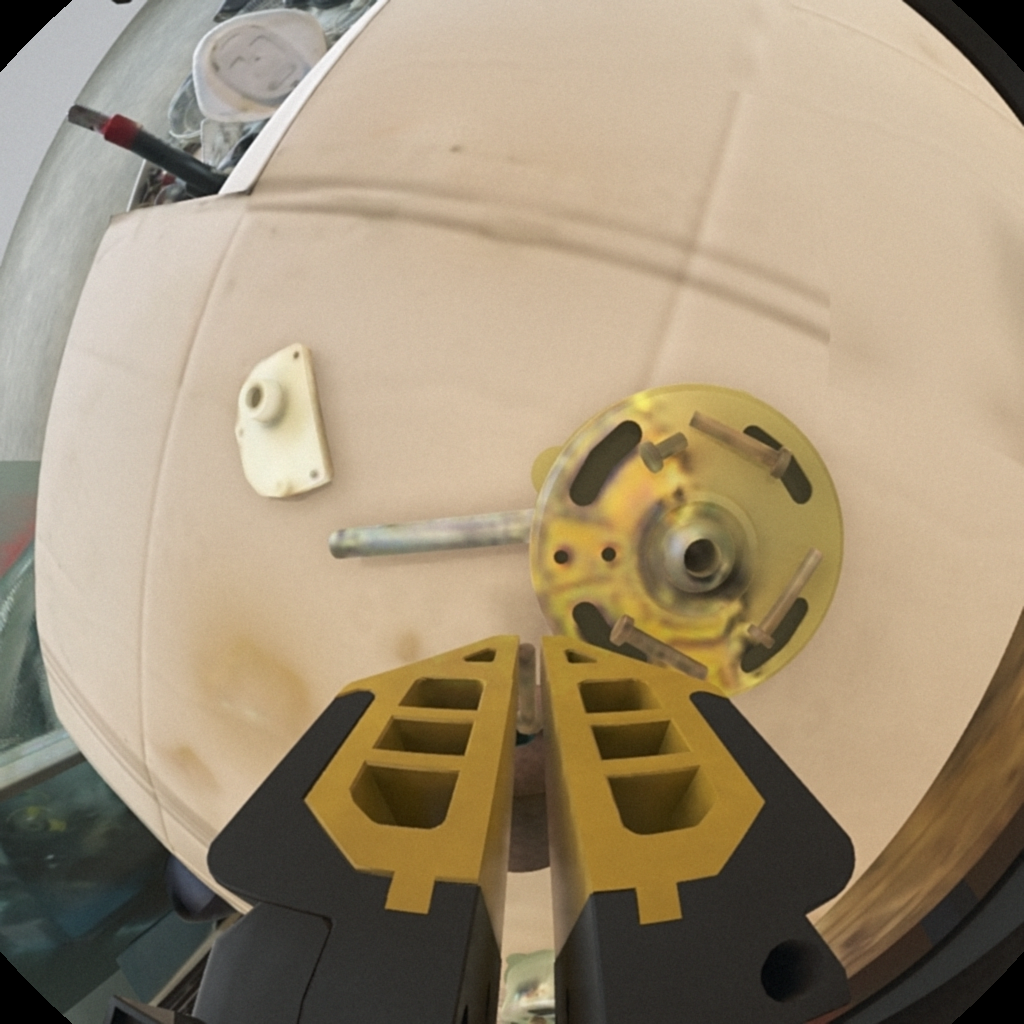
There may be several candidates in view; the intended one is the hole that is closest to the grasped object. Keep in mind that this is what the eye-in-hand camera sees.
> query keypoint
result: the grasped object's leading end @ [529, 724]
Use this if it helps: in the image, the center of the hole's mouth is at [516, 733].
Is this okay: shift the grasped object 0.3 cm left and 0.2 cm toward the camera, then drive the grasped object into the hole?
No. Tilt the grasped object's tail end 6 degrees away from the camera, pivoting on its leading end. Then make that move, and slide it straight in.
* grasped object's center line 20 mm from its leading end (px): [526, 662]
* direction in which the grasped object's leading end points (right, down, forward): [0.05, 0.91, 0.42]
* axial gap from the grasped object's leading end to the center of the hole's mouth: 0.1 cm
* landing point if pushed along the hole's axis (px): [529, 727]
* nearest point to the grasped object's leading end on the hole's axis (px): [516, 729]
